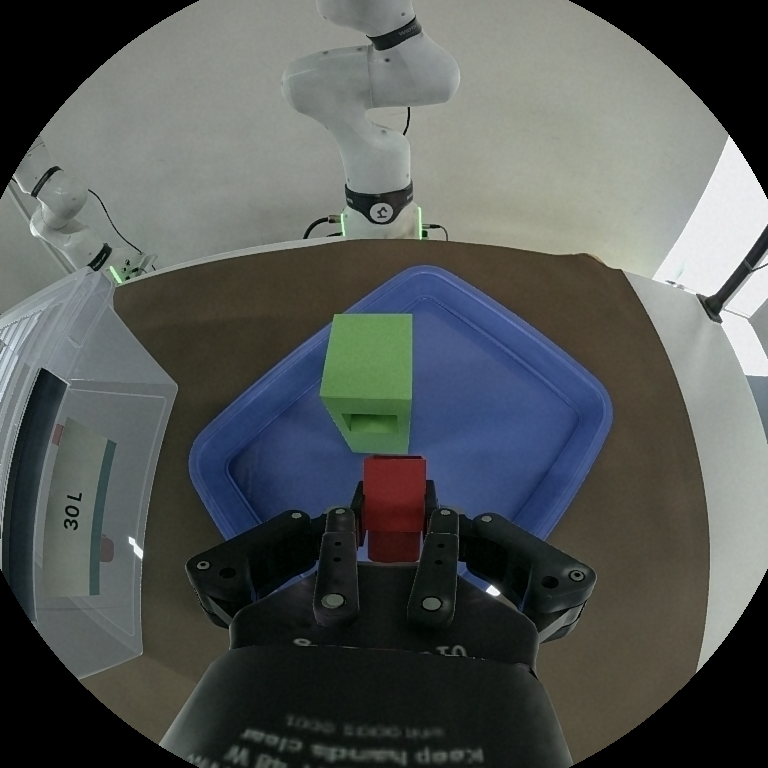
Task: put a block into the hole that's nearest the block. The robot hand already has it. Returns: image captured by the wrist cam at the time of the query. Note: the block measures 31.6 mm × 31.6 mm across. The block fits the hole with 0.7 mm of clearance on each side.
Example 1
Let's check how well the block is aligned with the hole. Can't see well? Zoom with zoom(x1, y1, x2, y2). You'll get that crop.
zoom(250, 360, 510, 620)
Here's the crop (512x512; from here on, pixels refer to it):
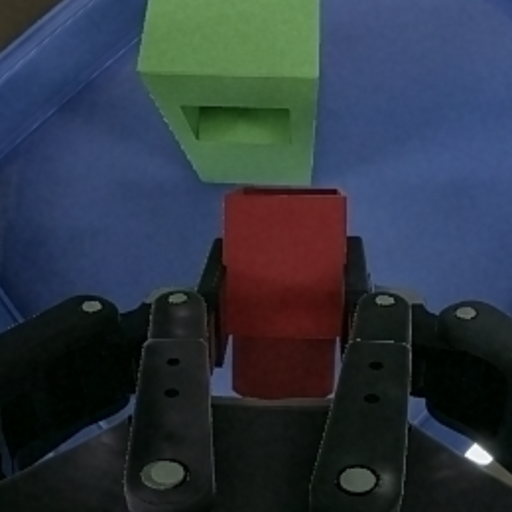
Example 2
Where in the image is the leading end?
[288, 191]
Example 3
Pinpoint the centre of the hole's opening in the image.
[239, 126]
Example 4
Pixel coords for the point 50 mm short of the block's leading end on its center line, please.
[284, 360]
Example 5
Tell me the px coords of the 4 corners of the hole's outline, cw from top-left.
[178, 105], [290, 108], [291, 144], [196, 140]
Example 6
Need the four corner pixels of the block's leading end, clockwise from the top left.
[223, 193], [239, 186], [342, 188], [347, 195]
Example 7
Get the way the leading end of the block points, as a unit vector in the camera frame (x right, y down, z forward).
[0.02, -0.98, 0.18]
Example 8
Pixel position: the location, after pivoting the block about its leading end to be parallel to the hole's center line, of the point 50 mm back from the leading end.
[279, 371]
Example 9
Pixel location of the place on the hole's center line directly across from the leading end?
[233, 200]
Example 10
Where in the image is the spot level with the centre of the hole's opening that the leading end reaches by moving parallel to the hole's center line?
[291, 110]
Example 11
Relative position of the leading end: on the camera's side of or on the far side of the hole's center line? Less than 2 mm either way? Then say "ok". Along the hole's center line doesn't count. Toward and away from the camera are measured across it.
Camera's side
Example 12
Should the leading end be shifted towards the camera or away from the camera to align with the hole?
Away
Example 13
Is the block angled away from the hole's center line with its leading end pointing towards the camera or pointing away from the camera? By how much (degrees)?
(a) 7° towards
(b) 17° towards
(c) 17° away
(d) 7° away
b
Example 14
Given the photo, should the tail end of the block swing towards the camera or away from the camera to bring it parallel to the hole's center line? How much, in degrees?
Towards, 17°
